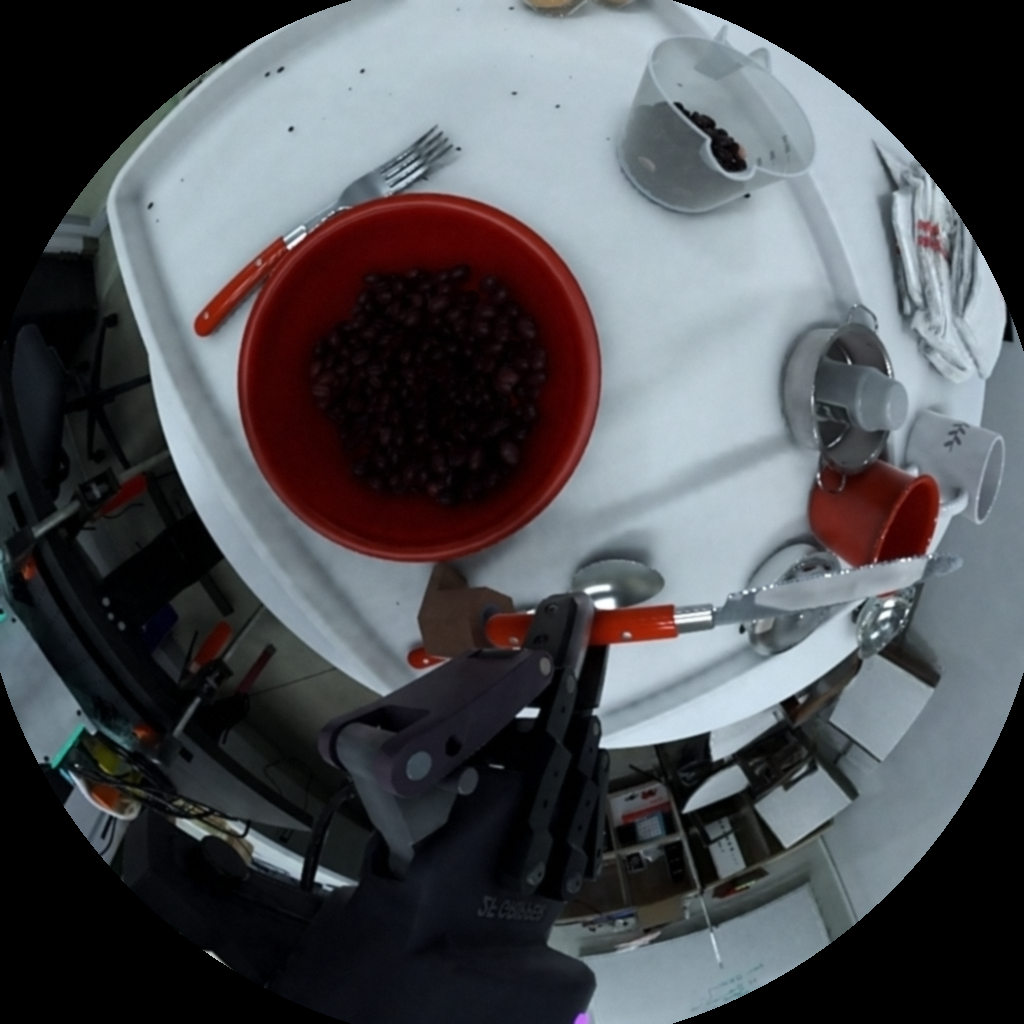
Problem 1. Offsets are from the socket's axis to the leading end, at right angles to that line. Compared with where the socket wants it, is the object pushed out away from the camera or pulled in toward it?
Pulled in

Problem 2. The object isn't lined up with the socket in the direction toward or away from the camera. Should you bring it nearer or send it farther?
Farther

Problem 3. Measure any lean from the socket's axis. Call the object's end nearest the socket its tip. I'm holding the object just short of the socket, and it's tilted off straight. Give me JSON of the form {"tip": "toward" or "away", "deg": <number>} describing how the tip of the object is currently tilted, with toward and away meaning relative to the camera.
{"tip": "toward", "deg": 4.3}

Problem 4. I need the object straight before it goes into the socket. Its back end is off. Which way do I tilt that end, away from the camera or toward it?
Toward the camera.

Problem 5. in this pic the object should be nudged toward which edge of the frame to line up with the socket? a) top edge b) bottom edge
a

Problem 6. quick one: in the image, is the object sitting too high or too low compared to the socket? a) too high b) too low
b

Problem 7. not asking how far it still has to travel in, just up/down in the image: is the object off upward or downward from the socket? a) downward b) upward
a
